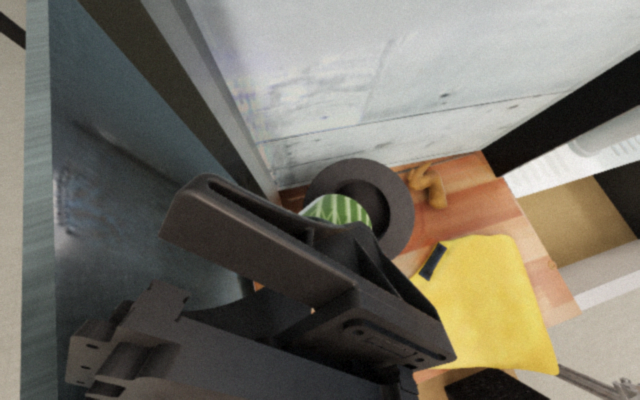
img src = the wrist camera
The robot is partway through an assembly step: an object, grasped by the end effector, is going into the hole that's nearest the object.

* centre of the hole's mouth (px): (352, 214)
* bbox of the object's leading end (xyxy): [305, 193, 372, 257]
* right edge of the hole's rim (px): (390, 215)
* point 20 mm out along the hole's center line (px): (348, 216)
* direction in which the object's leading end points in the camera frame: [0.35, -0.31, 0.88]
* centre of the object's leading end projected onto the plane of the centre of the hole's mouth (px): (340, 225)
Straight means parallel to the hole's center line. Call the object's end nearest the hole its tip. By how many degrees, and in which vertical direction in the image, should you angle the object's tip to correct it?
17.1° down
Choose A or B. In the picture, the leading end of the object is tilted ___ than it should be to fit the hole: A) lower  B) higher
B
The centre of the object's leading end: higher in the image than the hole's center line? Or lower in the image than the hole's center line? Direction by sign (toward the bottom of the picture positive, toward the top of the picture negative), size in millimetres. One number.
11.2
